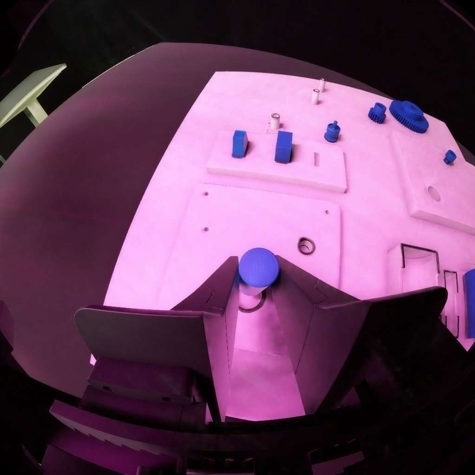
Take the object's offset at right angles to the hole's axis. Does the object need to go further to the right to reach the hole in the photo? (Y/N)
N
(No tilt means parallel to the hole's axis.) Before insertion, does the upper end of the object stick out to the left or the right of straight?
right
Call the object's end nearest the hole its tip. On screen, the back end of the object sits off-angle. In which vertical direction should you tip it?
Up
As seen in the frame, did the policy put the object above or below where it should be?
Above
